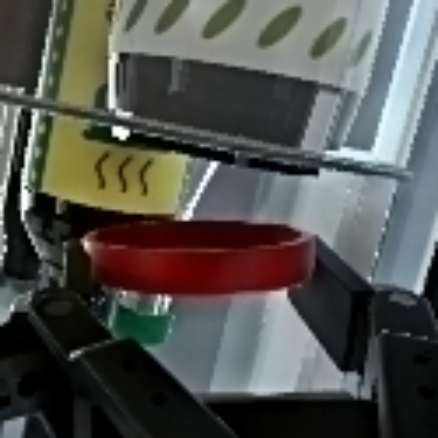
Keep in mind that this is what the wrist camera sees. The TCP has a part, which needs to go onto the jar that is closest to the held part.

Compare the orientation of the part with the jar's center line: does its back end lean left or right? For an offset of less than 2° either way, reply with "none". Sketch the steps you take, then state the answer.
Leading end at [193, 233]
10 mm back along its center line: [194, 267]
If it were straight, that would be at [186, 265]
The difference has a component of 8.9 px right
At about 3.53 px/mm, that's 8.9 / 3.53 = 2.5 mm
Its back end leans asin(2.5 / 10) = 14° that way, so its leading end points left
=> right
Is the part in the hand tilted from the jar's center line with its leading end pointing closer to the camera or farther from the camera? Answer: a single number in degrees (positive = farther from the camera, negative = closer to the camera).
4
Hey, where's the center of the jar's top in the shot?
[212, 153]
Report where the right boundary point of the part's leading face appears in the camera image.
[312, 232]
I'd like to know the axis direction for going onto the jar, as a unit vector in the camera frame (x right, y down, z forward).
[0.20, -0.97, -0.14]
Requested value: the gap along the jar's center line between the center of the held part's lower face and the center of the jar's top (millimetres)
23.5
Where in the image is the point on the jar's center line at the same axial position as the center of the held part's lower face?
[193, 232]
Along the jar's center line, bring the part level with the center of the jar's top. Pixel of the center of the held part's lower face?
[212, 153]
